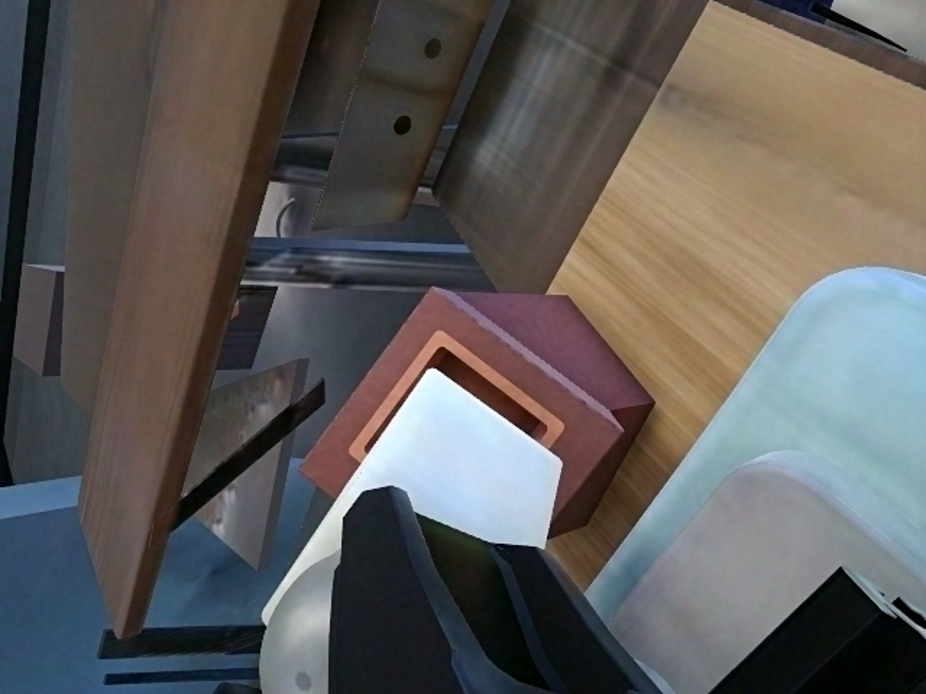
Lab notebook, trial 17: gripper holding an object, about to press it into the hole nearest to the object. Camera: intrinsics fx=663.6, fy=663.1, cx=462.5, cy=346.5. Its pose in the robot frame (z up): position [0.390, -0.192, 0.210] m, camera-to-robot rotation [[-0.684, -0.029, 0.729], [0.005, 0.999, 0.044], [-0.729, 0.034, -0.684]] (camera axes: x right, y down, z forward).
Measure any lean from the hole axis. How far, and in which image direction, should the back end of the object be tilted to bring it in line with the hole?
2° to the right
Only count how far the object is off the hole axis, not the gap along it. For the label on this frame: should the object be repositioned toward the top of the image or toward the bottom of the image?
Top
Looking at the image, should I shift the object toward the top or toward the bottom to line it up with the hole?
Shift it toward the top of the image.
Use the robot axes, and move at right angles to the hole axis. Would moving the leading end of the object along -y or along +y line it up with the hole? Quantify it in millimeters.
-y, 1.8 mm
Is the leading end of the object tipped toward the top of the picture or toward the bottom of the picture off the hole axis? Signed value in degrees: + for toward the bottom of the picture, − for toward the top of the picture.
-7
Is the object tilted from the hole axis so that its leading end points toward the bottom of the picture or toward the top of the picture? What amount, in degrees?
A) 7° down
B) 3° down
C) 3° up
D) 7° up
D
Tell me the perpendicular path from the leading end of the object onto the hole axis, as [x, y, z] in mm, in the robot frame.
[2.9, -1.8, 2.4]
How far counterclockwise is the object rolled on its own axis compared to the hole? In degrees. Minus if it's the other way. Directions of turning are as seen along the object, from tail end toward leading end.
1
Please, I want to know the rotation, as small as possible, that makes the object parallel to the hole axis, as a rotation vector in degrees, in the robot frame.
[5, -2, 4]
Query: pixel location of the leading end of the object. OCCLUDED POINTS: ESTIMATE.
(452, 472)
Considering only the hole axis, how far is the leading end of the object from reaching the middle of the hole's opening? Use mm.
Can't tell exactly when looking along the axis: about 24 to 43 mm. A side view would settle it.
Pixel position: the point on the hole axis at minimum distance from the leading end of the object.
(436, 464)
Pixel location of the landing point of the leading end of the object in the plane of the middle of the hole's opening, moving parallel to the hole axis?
(468, 446)
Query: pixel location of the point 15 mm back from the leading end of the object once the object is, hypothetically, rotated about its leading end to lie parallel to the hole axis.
(442, 490)
